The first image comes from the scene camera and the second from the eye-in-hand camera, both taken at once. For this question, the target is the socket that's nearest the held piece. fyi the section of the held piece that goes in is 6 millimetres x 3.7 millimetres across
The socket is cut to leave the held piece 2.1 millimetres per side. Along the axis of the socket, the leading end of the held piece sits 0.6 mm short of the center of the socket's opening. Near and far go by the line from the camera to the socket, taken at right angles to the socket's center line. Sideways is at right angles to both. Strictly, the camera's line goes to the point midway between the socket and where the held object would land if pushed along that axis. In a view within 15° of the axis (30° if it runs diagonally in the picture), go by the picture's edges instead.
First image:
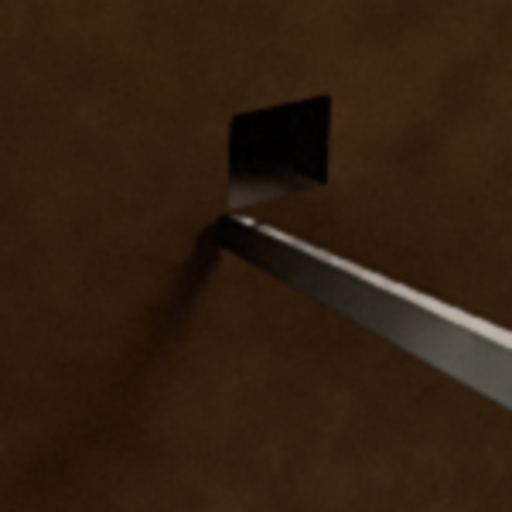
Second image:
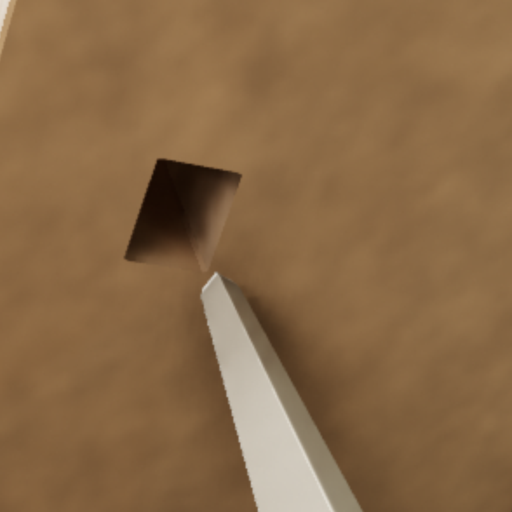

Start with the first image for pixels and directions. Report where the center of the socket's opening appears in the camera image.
(279, 151)
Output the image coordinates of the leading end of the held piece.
(225, 227)
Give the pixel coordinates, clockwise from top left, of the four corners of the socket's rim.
(230, 116), (330, 93), (327, 185), (228, 210)
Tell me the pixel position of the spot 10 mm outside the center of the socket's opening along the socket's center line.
(361, 188)
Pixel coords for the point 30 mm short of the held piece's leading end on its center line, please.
(493, 359)
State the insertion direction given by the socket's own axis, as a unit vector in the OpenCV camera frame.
[-0.57, -0.24, 0.79]
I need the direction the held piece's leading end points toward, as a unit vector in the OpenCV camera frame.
[-0.58, -0.23, 0.78]
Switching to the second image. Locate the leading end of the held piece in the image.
(217, 285)
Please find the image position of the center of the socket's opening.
(183, 216)
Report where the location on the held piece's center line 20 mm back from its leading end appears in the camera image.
(277, 432)
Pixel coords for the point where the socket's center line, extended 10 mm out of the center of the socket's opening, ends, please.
(207, 280)
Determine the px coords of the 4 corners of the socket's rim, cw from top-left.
(157, 157), (242, 173), (207, 273), (123, 260)
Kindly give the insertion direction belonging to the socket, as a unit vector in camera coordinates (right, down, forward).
[-0.26, -0.35, 0.90]
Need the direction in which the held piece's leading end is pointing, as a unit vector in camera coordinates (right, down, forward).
[-0.26, -0.34, 0.90]
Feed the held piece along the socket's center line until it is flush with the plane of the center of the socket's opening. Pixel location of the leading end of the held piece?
(216, 281)
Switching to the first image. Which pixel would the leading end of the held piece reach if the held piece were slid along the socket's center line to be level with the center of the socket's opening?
(220, 225)
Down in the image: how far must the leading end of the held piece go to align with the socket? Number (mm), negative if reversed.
-7.3
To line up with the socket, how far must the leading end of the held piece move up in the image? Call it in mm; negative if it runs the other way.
7.3
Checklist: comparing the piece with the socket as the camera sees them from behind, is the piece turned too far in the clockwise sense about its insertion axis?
Yes
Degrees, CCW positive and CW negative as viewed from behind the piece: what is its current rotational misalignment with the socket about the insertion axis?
-21°
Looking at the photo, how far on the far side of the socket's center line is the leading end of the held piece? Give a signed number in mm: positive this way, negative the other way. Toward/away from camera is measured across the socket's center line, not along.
-2.4
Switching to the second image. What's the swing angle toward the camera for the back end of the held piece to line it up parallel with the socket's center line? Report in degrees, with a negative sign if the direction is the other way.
-1
